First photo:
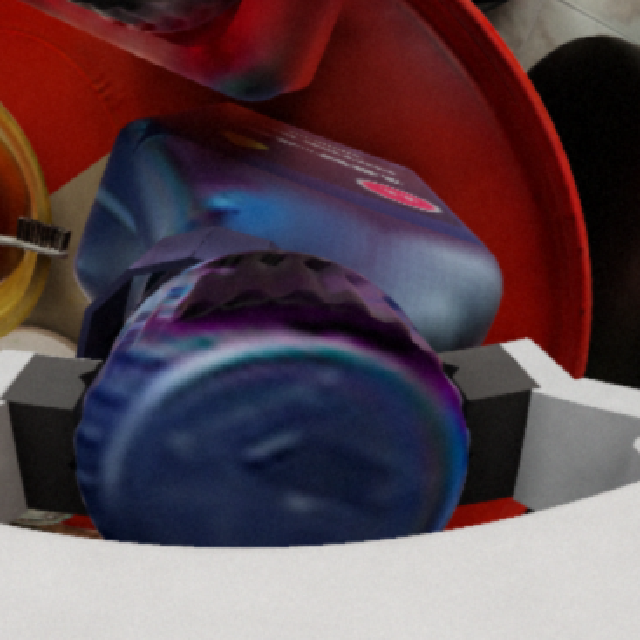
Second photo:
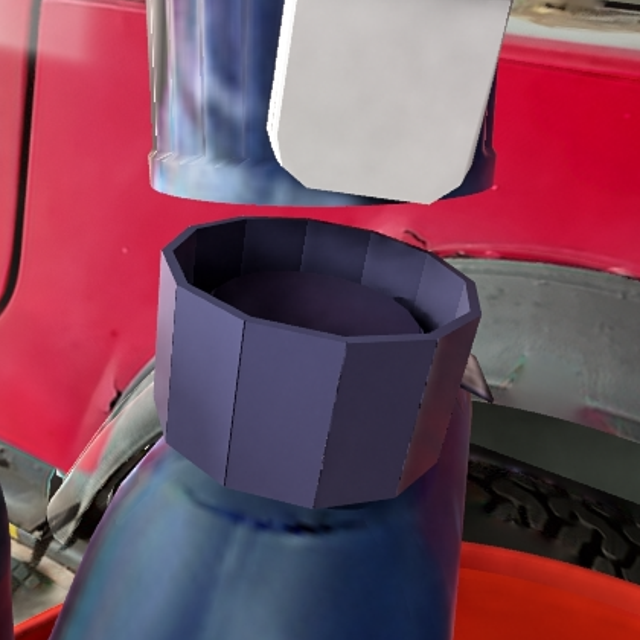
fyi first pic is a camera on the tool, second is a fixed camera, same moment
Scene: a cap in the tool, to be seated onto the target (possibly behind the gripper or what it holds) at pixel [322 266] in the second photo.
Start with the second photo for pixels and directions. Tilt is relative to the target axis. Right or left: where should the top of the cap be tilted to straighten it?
right
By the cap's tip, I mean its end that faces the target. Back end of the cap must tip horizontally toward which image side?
Right
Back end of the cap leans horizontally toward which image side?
Left
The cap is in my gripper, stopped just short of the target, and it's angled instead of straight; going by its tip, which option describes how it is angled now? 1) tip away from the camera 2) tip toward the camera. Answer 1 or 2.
2
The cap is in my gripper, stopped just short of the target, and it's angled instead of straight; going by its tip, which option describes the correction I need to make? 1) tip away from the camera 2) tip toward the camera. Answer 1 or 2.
1
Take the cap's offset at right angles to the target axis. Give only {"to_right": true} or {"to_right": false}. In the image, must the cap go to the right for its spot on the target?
{"to_right": true}
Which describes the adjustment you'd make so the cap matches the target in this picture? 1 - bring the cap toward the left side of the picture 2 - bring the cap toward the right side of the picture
2
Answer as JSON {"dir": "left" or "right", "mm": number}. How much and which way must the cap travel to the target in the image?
{"dir": "right", "mm": 2.5}
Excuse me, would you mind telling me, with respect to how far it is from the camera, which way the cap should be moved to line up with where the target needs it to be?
Nearer the camera
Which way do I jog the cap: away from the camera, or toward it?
toward
